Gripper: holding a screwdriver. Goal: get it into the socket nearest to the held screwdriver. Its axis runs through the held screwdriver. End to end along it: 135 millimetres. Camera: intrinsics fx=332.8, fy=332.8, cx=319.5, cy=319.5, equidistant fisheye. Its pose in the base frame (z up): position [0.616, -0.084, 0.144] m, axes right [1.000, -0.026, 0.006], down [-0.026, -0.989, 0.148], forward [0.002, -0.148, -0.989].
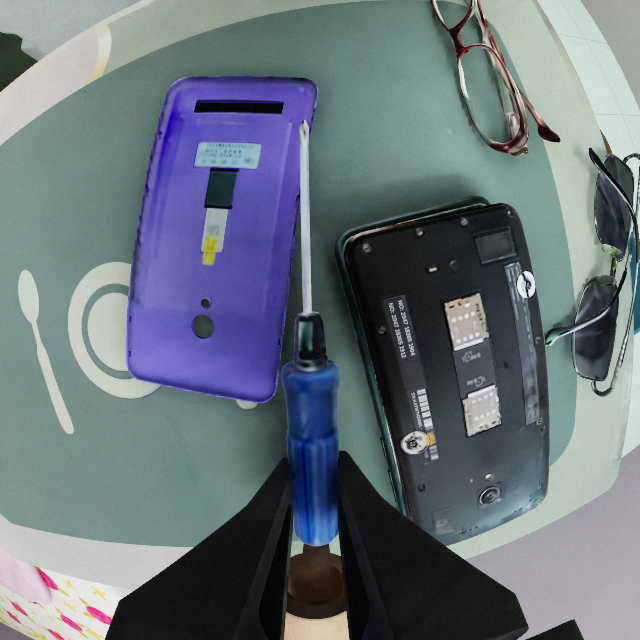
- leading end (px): x=316, y=534
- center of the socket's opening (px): x=315, y=582
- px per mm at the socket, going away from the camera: 2.0
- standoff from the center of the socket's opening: 11.5 mm
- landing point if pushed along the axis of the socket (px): x=317, y=553
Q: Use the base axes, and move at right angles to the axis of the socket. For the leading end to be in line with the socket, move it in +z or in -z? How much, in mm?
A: +z, 15.6 mm
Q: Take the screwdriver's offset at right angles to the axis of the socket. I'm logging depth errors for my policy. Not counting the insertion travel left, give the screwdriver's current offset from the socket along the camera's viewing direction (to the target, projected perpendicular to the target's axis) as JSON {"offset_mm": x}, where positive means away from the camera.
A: {"offset_mm": 15.6}
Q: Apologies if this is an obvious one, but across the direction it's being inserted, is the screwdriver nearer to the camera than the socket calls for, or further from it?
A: further
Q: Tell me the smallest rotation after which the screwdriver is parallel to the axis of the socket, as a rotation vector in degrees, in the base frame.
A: [-5, 0, 0]
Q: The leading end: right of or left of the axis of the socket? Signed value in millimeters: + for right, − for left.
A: 1.3
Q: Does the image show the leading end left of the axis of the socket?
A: no
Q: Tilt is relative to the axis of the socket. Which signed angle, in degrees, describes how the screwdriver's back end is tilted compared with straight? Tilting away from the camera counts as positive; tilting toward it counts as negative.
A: -4.5°
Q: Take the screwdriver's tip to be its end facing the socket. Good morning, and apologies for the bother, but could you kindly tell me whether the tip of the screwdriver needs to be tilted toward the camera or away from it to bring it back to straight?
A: Toward
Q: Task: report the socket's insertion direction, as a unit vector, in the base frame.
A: [0.00, -1.00, 0.00]
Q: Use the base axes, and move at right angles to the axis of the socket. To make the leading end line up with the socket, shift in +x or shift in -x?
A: -x
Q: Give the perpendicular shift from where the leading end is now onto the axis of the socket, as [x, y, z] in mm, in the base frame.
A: [-0.7, 0.0, 15.6]
